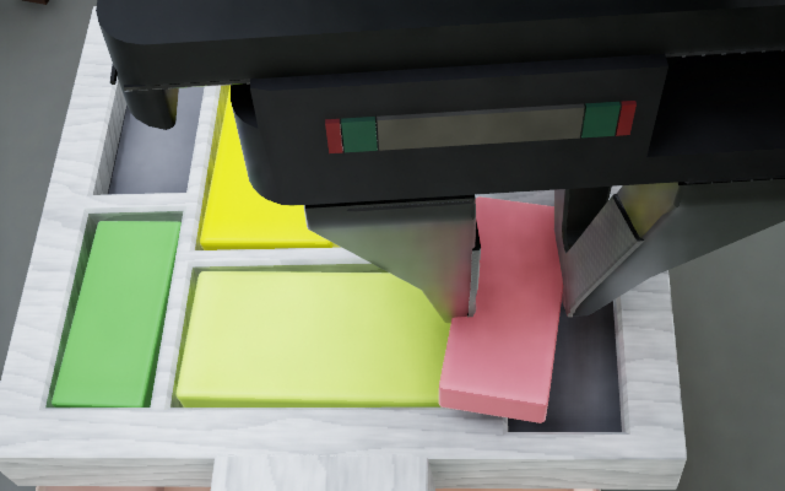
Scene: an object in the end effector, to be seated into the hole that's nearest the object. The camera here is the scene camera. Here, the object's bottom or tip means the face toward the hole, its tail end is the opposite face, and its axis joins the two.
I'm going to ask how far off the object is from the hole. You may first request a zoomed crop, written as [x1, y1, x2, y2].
[290, 51, 730, 491]
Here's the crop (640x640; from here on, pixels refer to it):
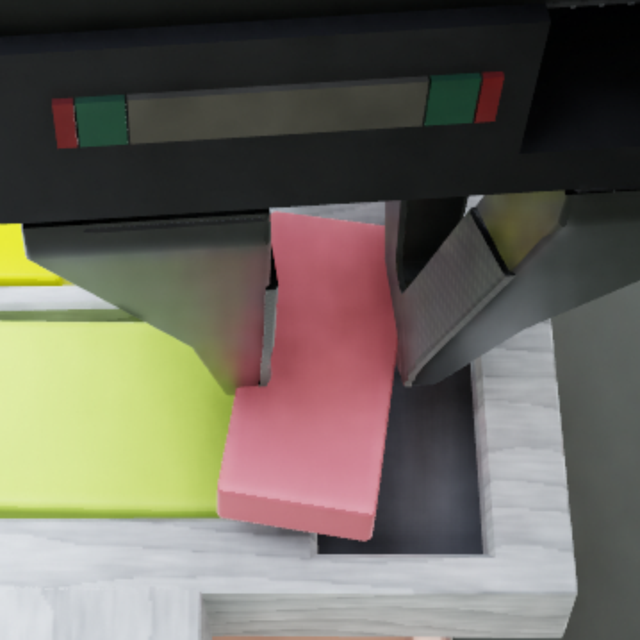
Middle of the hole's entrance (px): (395, 389)
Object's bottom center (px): (316, 383)
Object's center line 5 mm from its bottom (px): (318, 362)
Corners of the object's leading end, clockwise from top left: (269, 241), (407, 260), (370, 544), (215, 519)
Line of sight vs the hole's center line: 27 degrees
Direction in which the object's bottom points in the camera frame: [0.04, 0.58, 0.82]
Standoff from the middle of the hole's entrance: 5.3 mm
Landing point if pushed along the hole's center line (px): (317, 401)
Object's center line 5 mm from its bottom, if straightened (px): (315, 365)

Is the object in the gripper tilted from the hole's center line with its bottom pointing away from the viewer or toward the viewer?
Toward

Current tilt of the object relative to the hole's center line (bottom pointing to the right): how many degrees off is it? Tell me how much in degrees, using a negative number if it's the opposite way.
-4

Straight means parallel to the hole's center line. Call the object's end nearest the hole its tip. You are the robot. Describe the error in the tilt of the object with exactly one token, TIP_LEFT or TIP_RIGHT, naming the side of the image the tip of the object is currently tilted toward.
TIP_LEFT

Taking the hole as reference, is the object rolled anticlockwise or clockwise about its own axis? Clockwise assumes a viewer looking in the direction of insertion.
Clockwise

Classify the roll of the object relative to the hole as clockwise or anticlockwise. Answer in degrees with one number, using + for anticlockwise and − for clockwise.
-8

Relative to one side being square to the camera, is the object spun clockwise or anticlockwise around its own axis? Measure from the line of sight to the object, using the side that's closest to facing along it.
Clockwise

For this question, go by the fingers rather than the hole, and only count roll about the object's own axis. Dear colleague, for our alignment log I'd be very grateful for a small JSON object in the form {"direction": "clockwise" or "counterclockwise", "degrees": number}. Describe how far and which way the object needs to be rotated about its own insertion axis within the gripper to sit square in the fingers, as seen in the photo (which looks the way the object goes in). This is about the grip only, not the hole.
{"direction": "counterclockwise", "degrees": 14}

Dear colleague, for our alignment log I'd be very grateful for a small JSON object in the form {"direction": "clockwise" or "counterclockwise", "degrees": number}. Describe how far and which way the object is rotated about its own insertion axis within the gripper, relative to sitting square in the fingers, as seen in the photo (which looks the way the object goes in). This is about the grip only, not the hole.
{"direction": "clockwise", "degrees": 14}

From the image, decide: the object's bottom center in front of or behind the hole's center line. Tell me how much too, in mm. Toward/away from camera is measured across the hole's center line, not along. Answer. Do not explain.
1.7 mm in front

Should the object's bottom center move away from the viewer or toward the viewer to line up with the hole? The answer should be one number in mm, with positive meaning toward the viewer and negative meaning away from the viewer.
-1.7
